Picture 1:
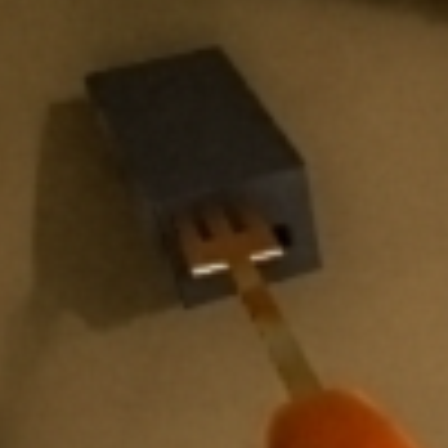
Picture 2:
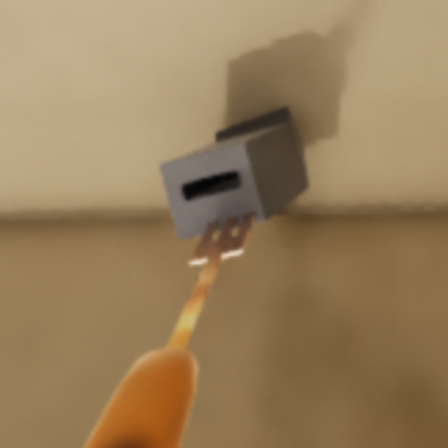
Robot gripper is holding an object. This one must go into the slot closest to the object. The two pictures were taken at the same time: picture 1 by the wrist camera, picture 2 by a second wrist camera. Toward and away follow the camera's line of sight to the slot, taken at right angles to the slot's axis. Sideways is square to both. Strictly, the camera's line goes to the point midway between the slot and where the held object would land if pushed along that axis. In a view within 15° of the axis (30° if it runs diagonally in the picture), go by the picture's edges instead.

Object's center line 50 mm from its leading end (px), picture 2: [196, 303]
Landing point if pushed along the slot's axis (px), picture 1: [208, 206]
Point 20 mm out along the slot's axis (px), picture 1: [278, 304]
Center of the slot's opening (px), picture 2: [210, 185]
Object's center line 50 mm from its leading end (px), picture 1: [268, 312]
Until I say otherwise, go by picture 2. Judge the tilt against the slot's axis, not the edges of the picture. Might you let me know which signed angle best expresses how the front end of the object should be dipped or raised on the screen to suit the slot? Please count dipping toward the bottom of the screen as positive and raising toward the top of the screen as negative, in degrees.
+14°
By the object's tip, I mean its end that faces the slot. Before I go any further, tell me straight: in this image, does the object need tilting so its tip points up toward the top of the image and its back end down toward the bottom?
No
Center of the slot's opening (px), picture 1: [243, 248]
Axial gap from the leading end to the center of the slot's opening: 1 mm
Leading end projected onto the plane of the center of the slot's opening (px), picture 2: [234, 217]
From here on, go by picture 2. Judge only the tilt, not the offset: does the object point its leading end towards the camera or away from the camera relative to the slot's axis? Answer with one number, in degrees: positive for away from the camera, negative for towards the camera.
1
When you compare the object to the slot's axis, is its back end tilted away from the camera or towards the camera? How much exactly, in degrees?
Towards, 1 degree
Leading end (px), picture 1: [210, 209]
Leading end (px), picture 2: [232, 218]
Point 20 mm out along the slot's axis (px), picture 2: [187, 198]
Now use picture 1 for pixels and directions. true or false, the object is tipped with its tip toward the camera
false
